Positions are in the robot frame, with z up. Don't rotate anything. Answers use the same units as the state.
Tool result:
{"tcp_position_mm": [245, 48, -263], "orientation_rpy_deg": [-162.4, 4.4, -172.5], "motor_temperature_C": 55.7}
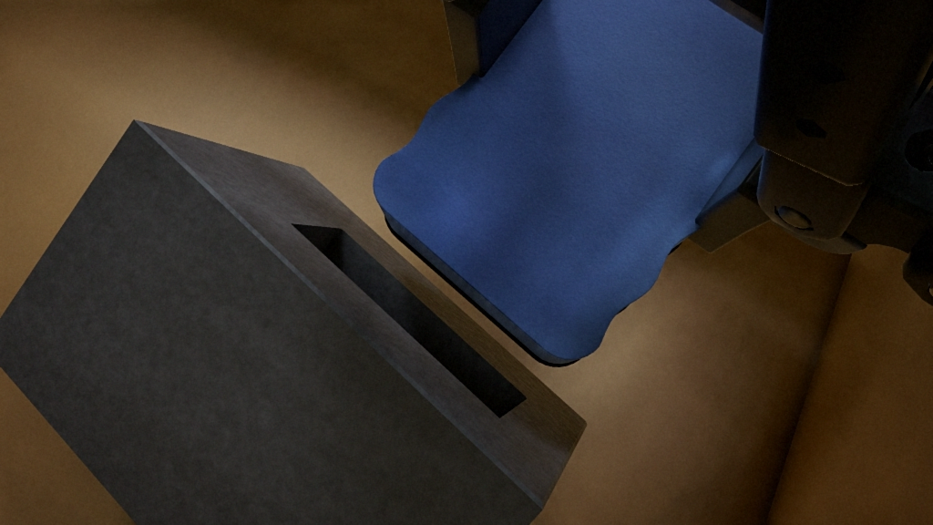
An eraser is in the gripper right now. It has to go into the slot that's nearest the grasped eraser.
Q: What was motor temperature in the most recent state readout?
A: 55.7 C
